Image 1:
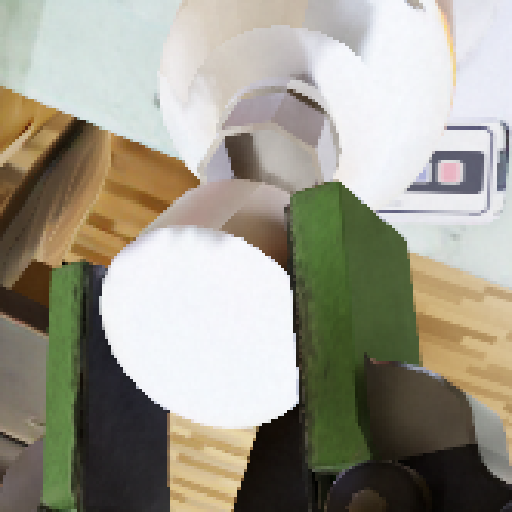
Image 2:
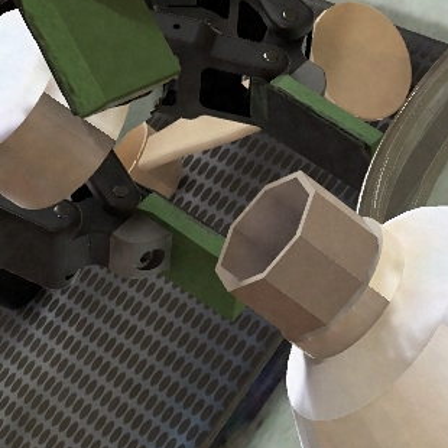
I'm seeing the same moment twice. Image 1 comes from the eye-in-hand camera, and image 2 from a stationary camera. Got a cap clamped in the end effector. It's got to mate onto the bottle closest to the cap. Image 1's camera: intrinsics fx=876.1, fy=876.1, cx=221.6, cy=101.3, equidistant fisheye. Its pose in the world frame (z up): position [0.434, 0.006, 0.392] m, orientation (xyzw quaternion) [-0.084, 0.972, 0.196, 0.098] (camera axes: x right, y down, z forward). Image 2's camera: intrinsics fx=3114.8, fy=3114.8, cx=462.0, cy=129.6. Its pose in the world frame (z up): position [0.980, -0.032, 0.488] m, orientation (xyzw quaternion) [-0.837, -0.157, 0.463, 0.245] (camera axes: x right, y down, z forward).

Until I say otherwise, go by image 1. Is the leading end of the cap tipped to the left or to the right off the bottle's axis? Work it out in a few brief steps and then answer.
Leading end at (247, 275)
20 mm back along its center line: (200, 338)
If it were straight, that would be at (219, 351)
The difference has a component of 22.9 px to the left
At about 7.17 px/mm, that's 22.9 / 7.17 = 3.2 mm
Its rear end leans asin(3.2 / 20) = 9° that way, so its leading end points to the right
Answer: Right
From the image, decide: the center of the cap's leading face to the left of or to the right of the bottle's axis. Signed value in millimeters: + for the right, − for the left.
3.8
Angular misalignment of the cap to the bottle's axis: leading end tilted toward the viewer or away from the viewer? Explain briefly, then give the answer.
Leading end at (247, 275)
20 mm back along its center line: (200, 338)
If it were straight, that would be at (219, 351)
The difference has a component of 4.3 px toward the viewer
At about 5.44 px/mm, that's 4.3 / 5.44 = 0.8 mm
Its rear end leans asin(0.8 / 20) = 2° that way, so its leading end points away from the viewer
Answer: Away
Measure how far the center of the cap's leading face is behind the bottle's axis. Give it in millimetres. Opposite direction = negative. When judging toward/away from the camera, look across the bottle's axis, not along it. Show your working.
Image 1: leading end at (247, 275), bottle at (261, 182)
Image 2: leading end at (68, 132), bottle at (263, 230)
Let g be the gap along the axis, d the offset away from image 1's camera, and s the offset to the right in image 1
s ≈ 3.8 mm
In image 1 it looks 14.6 mm out along the axis: 0.48 g + 0.88 d - 0.02 s = 14.6
In image 2 it looks 40.2 mm out along the axis: 0.91 g + 0.02 d + 0.42 s = 40.2
Solving: g = 42.6 mm, d = -6.5 mm
Answer: -6.5
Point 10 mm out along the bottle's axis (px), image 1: (252, 205)
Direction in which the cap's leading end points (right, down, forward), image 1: [0.36, -0.27, 0.89]
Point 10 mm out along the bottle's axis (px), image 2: (225, 201)
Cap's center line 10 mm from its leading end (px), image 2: (29, 105)
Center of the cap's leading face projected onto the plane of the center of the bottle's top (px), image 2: (235, 255)
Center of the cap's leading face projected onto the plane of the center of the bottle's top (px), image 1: (289, 161)
